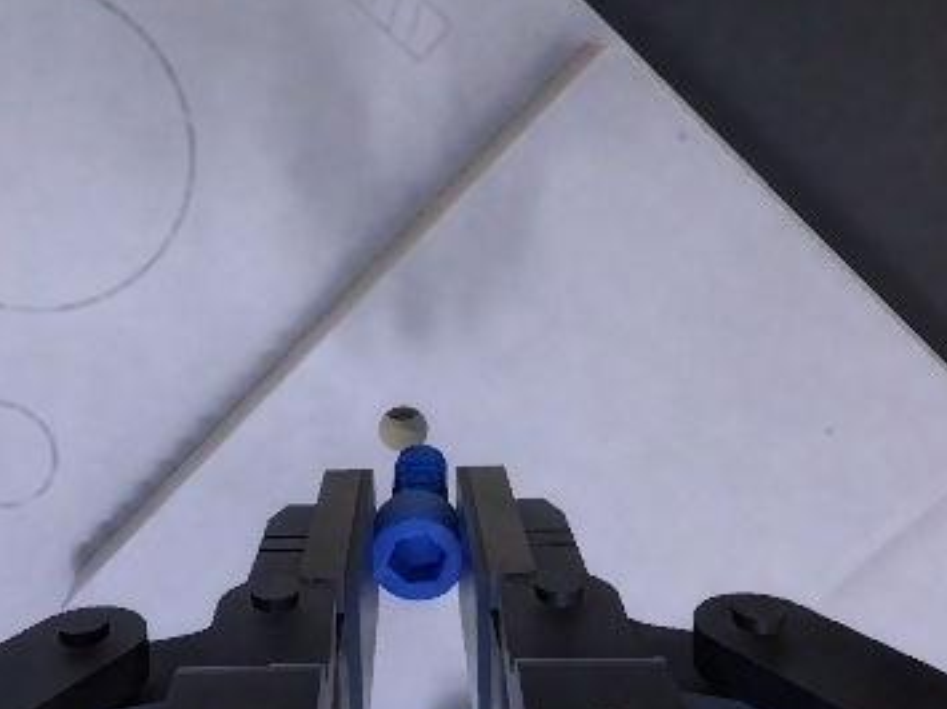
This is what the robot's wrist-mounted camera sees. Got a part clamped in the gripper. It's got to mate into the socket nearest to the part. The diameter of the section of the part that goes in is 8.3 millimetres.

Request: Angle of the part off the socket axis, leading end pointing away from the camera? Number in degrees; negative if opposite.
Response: 1

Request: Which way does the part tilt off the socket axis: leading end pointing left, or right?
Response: Right

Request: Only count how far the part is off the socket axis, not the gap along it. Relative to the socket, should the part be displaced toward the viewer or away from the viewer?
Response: Away from the viewer

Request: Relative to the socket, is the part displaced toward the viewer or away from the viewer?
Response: Toward the viewer

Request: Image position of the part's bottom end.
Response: (421, 466)

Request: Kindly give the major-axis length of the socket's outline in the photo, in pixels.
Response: 49 px

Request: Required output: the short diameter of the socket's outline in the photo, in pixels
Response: 45 px

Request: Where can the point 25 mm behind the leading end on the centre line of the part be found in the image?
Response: (416, 548)

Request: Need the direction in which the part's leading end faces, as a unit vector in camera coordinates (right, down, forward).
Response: [0.07, -0.28, 0.96]

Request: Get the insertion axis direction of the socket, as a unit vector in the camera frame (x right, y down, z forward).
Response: [0.00, -0.28, 0.96]

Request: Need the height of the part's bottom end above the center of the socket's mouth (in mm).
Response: 27.5 mm

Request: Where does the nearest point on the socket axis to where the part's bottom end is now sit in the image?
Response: (407, 501)

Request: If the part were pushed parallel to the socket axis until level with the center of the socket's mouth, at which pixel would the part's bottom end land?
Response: (415, 398)
